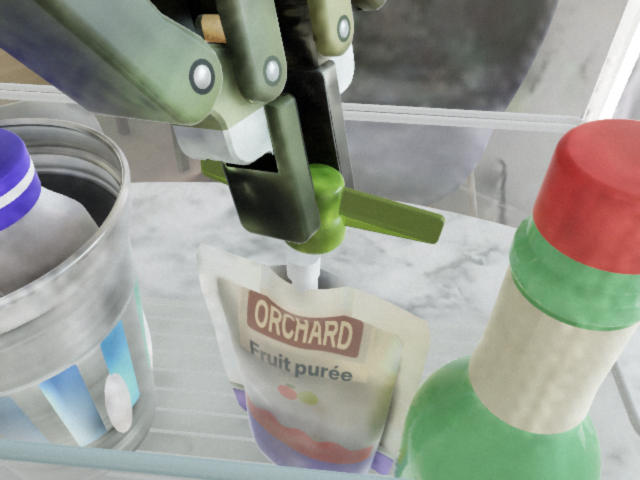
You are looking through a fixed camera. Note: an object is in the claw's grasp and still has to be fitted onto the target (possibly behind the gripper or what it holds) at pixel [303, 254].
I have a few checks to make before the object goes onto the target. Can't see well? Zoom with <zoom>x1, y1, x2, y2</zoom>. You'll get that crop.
<zoom>220, 140, 360, 280</zoom>
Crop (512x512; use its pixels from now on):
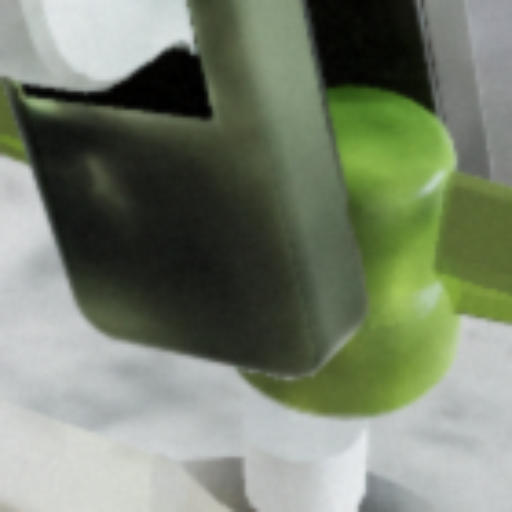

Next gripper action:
Swing the object's upper end 4° left and 3° away from the camera, pivoting on its bottom. Move the object 2.3 mm left and 0.9 mm away from the camera. Then push it straight on.
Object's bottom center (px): [335, 350]
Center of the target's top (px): [304, 417]
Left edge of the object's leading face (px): [221, 344]
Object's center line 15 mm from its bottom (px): [352, 198]
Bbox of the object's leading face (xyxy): [222, 273, 447, 433]
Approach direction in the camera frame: [-0.02, 0.74, 0.67]
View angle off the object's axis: 45°
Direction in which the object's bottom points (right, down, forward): [-0.09, 0.70, 0.71]
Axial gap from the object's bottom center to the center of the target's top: 7.9 mm
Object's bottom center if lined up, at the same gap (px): [304, 342]
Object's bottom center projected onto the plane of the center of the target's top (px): [334, 425]
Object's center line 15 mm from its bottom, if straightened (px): [336, 190]
